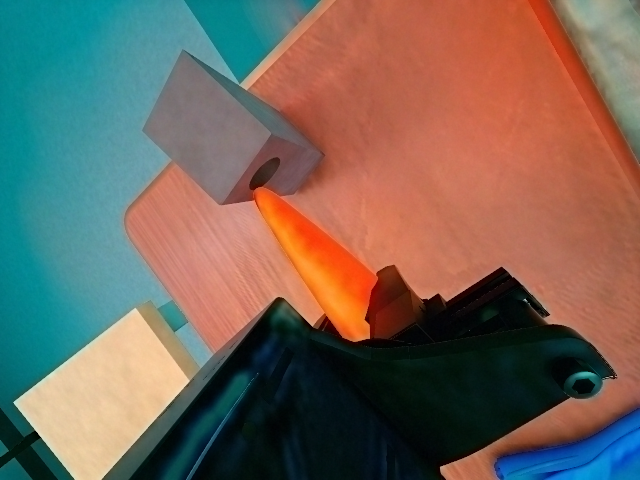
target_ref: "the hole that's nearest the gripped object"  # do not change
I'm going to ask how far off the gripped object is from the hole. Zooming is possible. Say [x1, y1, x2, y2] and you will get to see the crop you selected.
[190, 90, 360, 260]
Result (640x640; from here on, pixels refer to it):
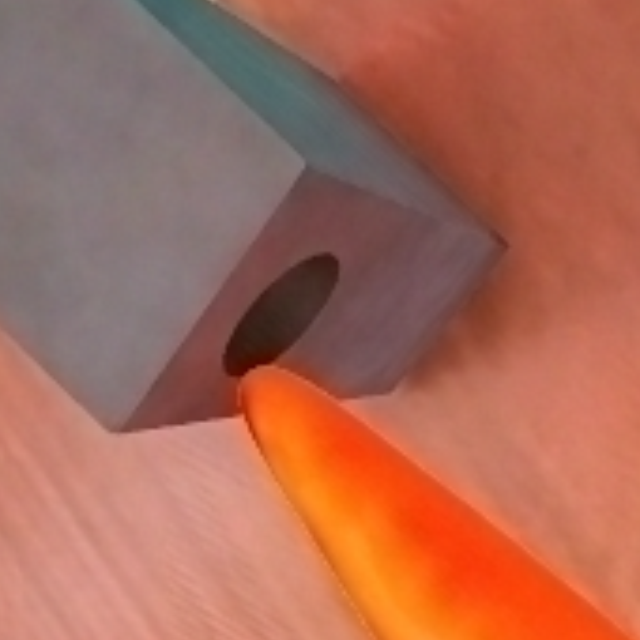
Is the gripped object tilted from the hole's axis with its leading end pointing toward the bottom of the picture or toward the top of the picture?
up
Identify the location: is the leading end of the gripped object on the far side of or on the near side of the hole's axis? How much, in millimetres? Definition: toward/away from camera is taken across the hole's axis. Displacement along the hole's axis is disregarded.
near side, 1 mm
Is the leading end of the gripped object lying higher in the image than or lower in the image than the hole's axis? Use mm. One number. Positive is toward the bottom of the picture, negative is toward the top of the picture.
7
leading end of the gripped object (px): (249, 374)
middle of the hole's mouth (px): (282, 317)
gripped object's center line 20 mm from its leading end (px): (363, 502)
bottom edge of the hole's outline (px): (227, 375)
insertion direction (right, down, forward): [-0.72, -0.69, 0.03]
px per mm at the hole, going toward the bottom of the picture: 8.6
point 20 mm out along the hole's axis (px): (406, 434)
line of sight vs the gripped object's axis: 70 degrees
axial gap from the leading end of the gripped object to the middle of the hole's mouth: 2 mm
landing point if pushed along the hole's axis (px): (235, 361)
